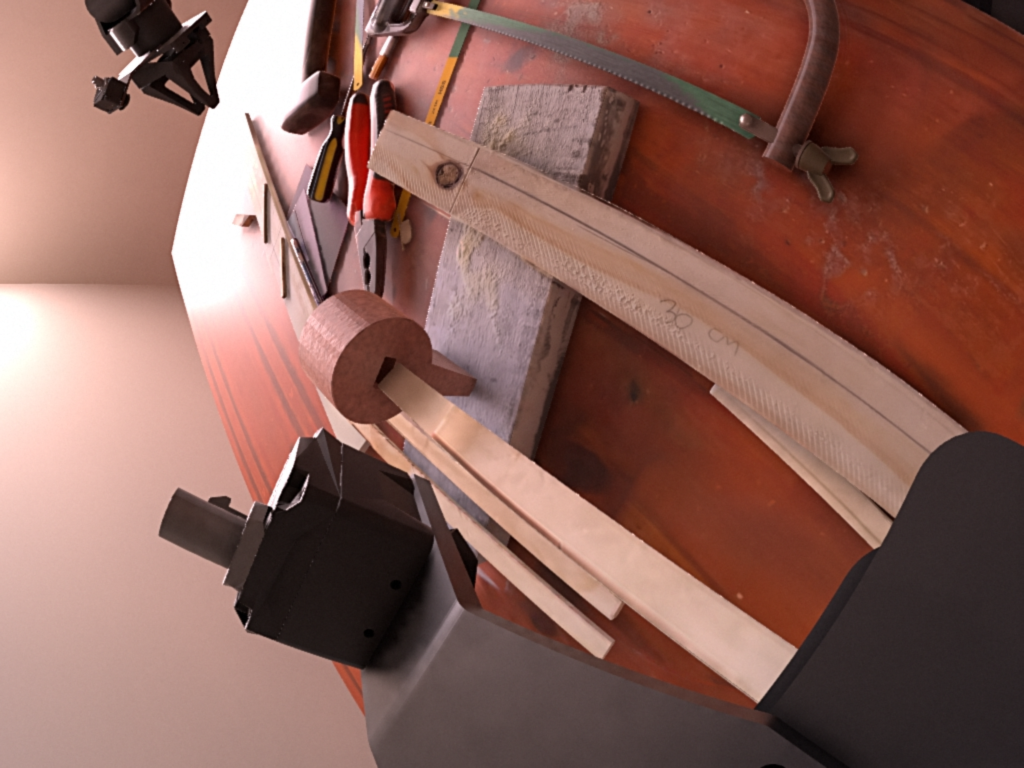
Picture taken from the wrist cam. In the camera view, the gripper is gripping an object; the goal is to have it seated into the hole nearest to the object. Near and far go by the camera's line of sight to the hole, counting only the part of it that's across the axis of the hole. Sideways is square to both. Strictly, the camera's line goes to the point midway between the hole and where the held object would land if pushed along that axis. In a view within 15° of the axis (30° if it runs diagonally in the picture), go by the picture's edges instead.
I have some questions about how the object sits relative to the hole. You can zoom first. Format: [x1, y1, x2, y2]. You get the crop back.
[360, 320, 480, 440]
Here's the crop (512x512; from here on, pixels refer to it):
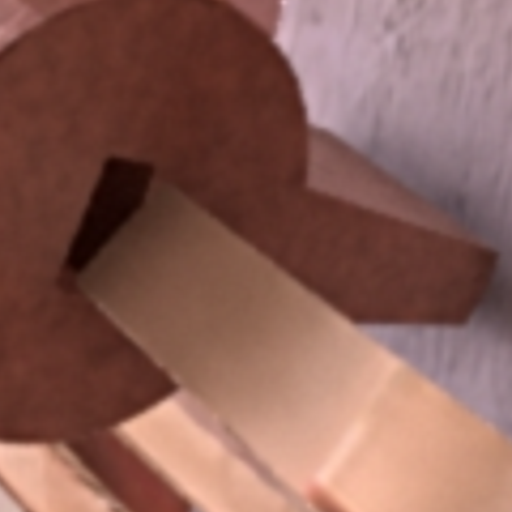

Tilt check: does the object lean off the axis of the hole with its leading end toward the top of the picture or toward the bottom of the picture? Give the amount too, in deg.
0 degrees

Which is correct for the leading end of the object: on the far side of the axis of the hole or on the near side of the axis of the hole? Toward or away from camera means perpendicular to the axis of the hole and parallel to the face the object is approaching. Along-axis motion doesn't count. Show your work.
Leading end at [131, 244], hole at [106, 228]
Gap along the axis ≈ 0.6 mm
Pushed straight in, it lands at [129, 242]
Its miss has a component of 26.1 px to the far side
Scale that way ≈ 6.02 px/mm
Offset = 26.1 / 6.02 = 4.3 mm
Final answer: far side

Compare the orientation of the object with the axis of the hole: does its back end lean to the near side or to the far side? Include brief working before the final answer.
If it were straight, the object would be seen about 44° from end-on
It's seen about 33° from end-on
Its back end leans 44 - 33 = 11° to the near side, so its leading end points to the far side
Final answer: near side

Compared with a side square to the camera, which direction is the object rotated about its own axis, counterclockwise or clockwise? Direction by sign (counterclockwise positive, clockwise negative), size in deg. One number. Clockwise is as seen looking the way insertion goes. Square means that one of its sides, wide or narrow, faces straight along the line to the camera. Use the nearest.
-4

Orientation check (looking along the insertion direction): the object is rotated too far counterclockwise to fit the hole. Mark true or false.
False

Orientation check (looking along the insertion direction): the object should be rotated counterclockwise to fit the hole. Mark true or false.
True

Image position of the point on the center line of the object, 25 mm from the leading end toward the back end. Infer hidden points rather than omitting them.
[224, 322]

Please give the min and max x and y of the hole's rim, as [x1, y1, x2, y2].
[55, 156, 152, 298]

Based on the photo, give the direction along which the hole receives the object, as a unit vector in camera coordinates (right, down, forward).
[-0.68, -0.46, 0.57]

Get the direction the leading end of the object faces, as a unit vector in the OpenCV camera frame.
[-0.60, -0.36, 0.72]

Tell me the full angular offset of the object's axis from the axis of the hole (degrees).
11 degrees
